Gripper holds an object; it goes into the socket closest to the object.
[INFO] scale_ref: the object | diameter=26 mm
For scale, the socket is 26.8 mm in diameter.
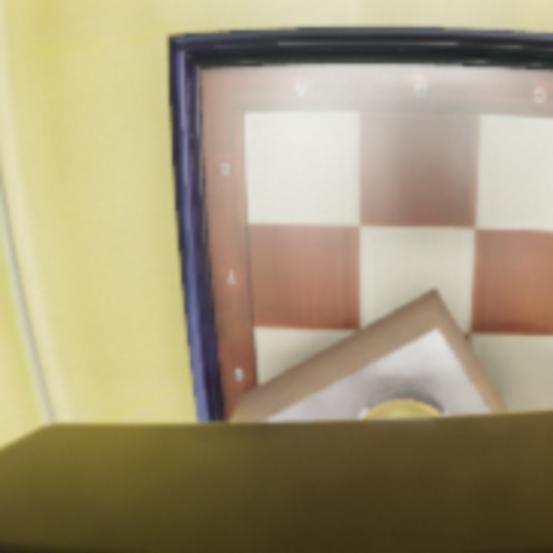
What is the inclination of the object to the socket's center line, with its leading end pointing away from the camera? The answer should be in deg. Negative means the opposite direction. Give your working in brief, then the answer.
Leading end at (403, 433)
10 mm back along its center line: (402, 459)
If it were straight, that would be at (402, 453)
The difference has a component of 6.5 px farther from the camera
At about 3.24 px/mm, that's 6.5 / 3.24 = 2.0 mm
Its tail end leans asin(2.0 / 10) = 12° that way, so its leading end points closer to the camera
Final answer: -12
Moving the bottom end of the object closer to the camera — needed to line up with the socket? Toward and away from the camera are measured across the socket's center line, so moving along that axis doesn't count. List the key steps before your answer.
Leading end at (403, 433), socket at (404, 430)
Gap along the axis ≈ 11.5 mm
Pushed straight in, it lands at (404, 412)
Its miss has a component of 17.9 px closer to the camera
Scale that way ≈ 3.01 px/mm
Offset = 17.9 / 3.01 = 5.9 mm
Final answer: No
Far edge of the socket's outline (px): (402, 468)
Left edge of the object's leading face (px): (357, 431)
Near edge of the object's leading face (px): (405, 398)
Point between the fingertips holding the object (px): (399, 496)
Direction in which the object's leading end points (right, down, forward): [0.04, -0.54, 0.84]
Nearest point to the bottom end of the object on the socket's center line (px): (403, 451)
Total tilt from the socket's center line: 12°
